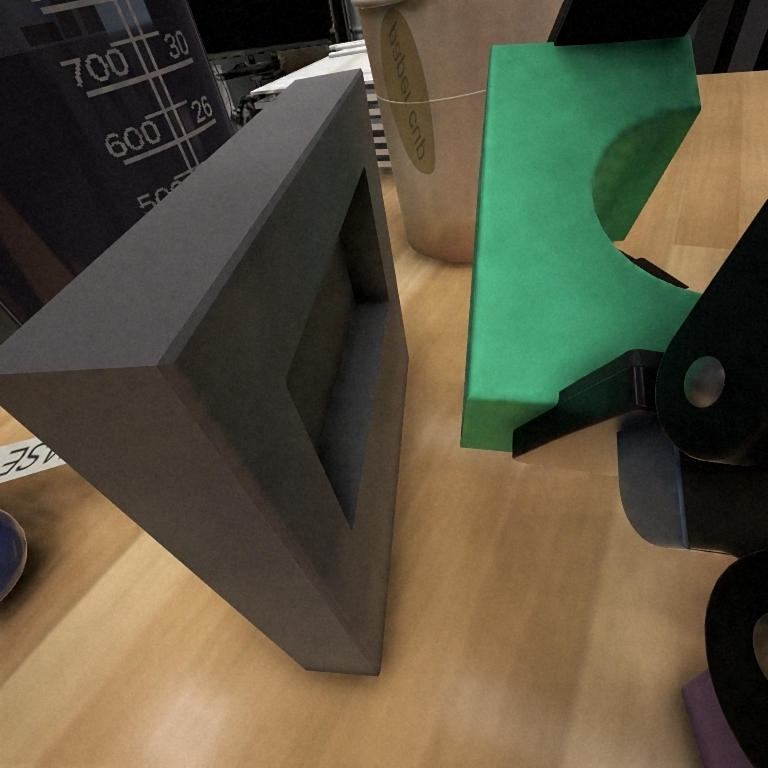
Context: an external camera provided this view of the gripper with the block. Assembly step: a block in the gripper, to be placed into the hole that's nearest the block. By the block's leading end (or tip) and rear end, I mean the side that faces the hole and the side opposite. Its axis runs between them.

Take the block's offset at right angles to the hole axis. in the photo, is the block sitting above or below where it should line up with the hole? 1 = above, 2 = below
1
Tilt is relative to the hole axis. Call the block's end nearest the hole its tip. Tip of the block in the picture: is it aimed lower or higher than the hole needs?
higher
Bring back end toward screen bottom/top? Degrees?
Toward screen top, 7°
